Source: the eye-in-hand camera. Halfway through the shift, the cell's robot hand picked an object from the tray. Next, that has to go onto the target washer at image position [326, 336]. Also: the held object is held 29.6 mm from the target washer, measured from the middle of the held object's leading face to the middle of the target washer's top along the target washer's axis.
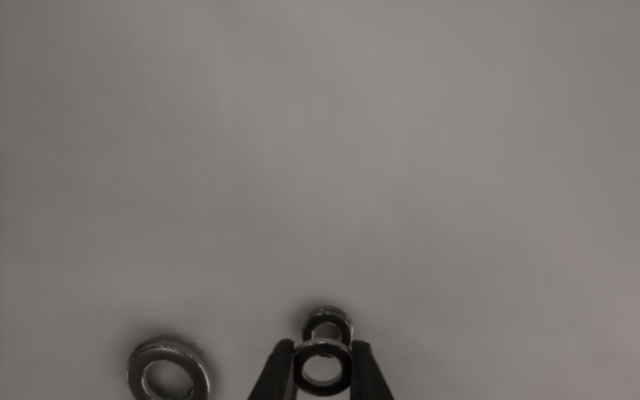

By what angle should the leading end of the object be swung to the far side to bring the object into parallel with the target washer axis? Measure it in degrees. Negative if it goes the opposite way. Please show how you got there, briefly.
If it were straight, the object would be seen about 39° from end-on
It's seen about 45° from end-on
Its rear end leans 45 - 39 = 6° to the far side, so its leading end points to the near side
So: 6

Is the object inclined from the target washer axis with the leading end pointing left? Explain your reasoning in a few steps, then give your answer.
Leading end at [322, 365]
10 mm back along its center line: [322, 396]
If it were straight, that would be at [319, 392]
The difference has a component of 3.3 px right
At about 3.9 px/mm, that's 3.3 / 3.9 = 0.8 mm
Its rear end leans asin(0.8 / 10) = 5° that way, so its leading end points left
So: yes

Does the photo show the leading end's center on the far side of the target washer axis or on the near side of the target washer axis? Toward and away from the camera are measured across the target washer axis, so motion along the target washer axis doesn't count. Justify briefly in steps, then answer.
Leading end at [322, 365], target washer at [326, 336]
Gap along the axis ≈ 29.6 mm
Pushed straight on, it lands at [328, 310]
Its miss has a component of 26.2 px to the near side
Scale that way ≈ 2.37 px/mm
Offset = 26.2 / 2.37 = 11.1 mm
So: near side
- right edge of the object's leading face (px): [356, 368]
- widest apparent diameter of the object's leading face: 68 px
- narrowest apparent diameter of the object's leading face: 54 px
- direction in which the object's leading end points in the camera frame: [0.01, -0.31, 0.95]
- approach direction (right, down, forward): [0.09, -0.21, 0.97]
